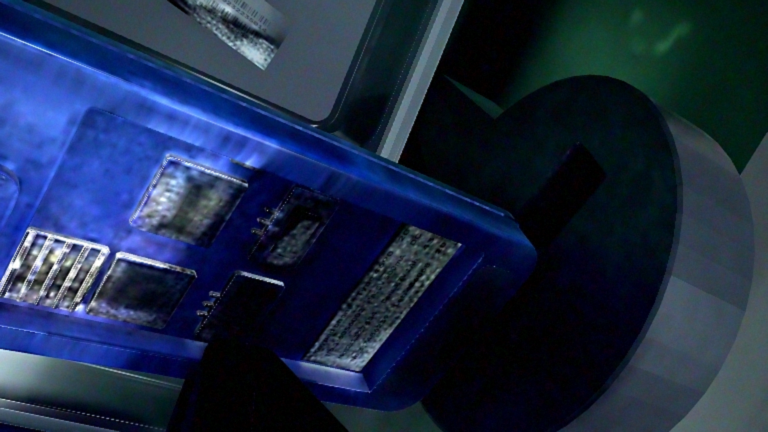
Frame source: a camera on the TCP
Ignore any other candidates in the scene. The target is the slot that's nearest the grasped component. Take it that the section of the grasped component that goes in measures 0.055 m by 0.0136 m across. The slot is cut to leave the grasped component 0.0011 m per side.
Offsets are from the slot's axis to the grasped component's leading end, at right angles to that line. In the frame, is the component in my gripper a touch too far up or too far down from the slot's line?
down

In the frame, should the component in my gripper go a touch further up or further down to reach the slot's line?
up

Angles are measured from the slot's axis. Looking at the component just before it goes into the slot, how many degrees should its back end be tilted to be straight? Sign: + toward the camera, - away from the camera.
-9°

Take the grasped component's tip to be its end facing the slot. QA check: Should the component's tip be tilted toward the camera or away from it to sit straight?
The tip should be tilted 9° toward the camera.

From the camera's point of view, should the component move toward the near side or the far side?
Toward the near side.

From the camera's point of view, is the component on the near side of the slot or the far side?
The far side.

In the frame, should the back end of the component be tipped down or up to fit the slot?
up
